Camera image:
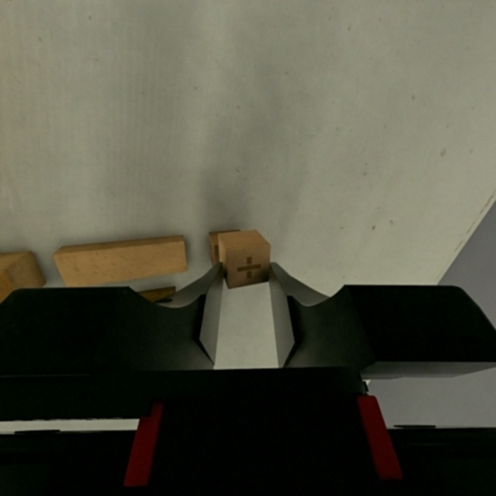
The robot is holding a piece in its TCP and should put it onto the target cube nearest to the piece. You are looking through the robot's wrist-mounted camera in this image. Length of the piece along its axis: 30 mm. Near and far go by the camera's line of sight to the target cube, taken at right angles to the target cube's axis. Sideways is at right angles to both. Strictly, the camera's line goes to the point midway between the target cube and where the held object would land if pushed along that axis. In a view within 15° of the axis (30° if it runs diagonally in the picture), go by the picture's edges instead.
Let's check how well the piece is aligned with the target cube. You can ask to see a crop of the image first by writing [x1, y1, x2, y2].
[170, 170, 290, 290]
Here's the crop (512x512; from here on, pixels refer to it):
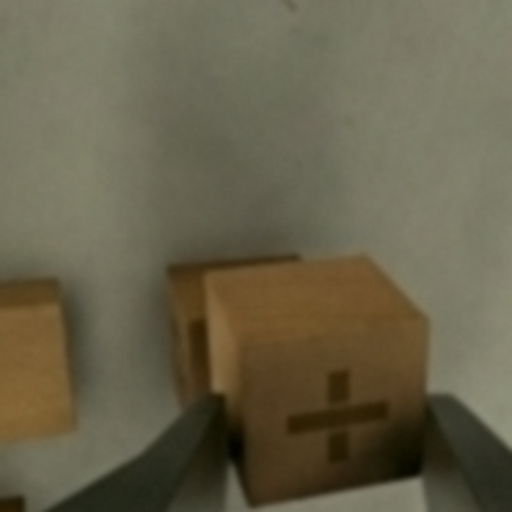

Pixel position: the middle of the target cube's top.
(266, 381)

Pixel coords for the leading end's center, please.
(289, 336)

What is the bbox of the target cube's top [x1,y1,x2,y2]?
[186, 304, 341, 456]

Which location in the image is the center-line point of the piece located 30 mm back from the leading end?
(338, 417)

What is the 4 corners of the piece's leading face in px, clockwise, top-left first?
(203, 270), (367, 251), (365, 393), (213, 417)

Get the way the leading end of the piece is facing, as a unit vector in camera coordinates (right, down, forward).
[-0.30, -0.42, 0.86]

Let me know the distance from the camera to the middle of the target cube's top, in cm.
17.6 cm

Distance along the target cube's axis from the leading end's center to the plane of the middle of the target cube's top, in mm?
8.7 mm

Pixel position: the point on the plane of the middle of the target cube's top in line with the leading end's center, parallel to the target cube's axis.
(277, 316)

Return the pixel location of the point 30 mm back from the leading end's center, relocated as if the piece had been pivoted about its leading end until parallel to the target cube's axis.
(339, 418)

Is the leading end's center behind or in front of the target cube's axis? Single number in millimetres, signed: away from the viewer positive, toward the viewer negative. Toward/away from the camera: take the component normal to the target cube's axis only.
-11.5

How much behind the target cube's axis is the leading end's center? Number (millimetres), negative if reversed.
-11.5

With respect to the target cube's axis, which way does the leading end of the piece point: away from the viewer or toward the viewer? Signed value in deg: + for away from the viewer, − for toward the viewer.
1

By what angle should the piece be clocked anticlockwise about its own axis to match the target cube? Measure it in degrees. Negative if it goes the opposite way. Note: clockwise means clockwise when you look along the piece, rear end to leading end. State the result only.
-2
